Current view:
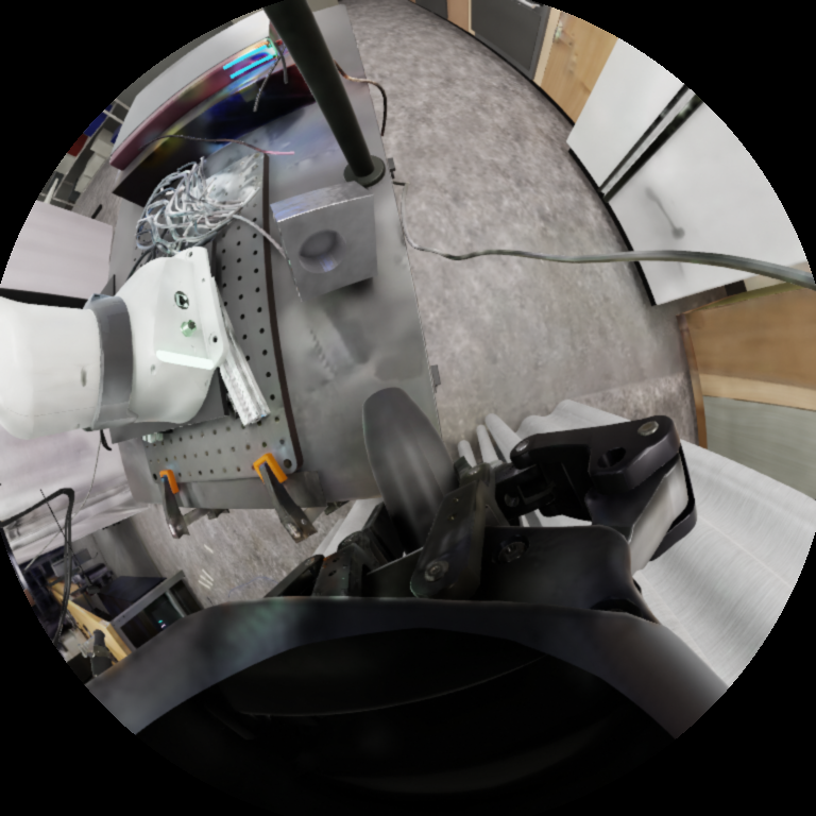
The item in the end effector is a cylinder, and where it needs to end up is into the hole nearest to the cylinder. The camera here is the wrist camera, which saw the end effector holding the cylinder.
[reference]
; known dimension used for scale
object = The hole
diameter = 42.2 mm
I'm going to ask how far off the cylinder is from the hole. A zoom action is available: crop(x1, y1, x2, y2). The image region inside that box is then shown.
crop(180, 150, 600, 570)
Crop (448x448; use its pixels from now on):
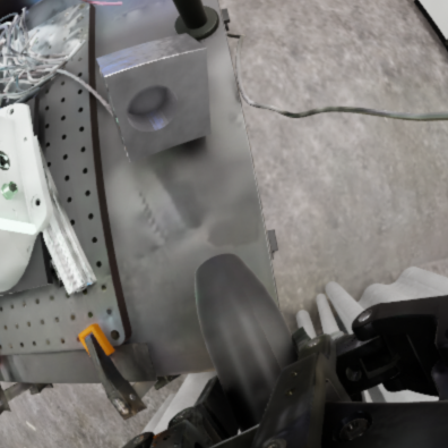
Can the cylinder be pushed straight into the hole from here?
Not yet. Swing the cylinder's rear end 5 degrees right, pivoting on its leading end. Shift the cylinder 13.9 mm right and 4.4 mm to the near side. Then guide it straight in.
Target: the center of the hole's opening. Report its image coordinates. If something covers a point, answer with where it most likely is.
(152, 109)
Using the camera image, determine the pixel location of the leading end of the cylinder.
(216, 266)
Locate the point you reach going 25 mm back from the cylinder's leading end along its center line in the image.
(234, 308)
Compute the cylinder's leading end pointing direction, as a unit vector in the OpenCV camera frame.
[-0.38, -0.83, 0.41]
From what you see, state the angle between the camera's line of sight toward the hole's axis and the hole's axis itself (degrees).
32
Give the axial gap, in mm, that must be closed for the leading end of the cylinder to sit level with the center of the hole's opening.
145.8 mm
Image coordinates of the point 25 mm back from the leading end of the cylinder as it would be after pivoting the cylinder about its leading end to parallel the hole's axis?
(239, 306)
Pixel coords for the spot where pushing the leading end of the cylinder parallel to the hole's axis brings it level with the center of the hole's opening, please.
(139, 122)
